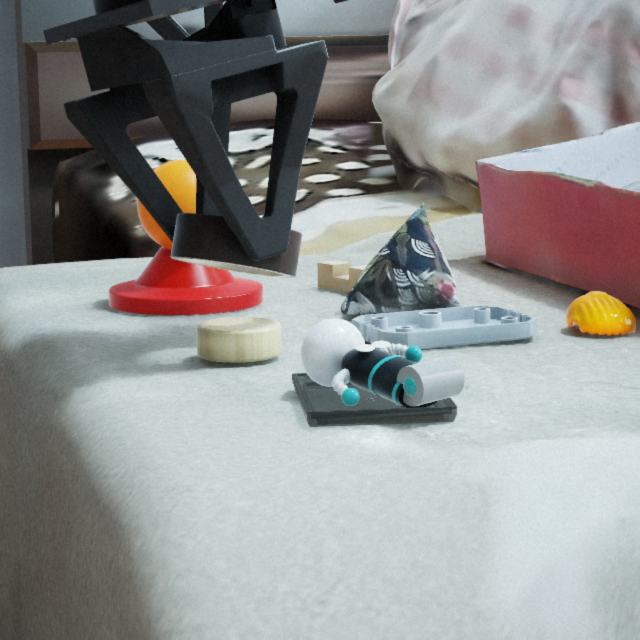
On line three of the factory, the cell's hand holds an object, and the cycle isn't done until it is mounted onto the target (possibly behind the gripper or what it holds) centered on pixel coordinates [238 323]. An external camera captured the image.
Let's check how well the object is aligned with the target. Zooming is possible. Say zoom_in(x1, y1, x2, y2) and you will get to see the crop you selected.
zoom_in(120, 190, 300, 370)
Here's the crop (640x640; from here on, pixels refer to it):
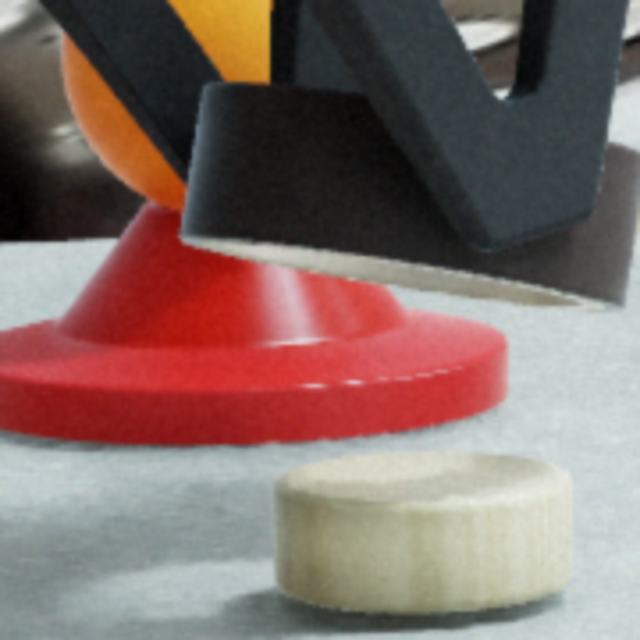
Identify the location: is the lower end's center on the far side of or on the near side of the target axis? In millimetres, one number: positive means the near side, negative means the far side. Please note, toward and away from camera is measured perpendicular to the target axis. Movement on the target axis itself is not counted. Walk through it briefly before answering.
Lower end at (401, 276), target at (422, 475)
Gap along the axis ≈ 20.4 mm
Pushed straight on, it lands at (406, 461)
Its miss has a component of 14.0 px to the far side
Scale that way ≈ 1.62 px/mm
Offset = 14.0 / 1.62 = 8.6 mm
So: -8.6
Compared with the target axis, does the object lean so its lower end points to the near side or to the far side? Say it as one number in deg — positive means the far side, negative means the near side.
-12
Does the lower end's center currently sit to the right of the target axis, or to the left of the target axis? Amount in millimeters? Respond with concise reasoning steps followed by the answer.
Lower end at (401, 276), target at (422, 475)
Gap along the axis ≈ 20.4 mm
Pushed straight on, it lands at (406, 461)
Its miss has a component of 15.2 px left
Scale that way ≈ 9.25 px/mm
Offset = 15.2 / 9.25 = 1.6 mm
So: 1.6 mm left
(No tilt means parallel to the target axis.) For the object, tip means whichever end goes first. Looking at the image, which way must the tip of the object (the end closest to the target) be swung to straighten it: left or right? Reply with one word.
right
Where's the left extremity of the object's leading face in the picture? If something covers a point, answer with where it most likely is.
(178, 240)
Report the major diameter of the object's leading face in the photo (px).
449
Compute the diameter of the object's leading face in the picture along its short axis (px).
26
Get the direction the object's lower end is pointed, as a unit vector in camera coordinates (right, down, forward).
[-0.15, 0.99, -0.04]
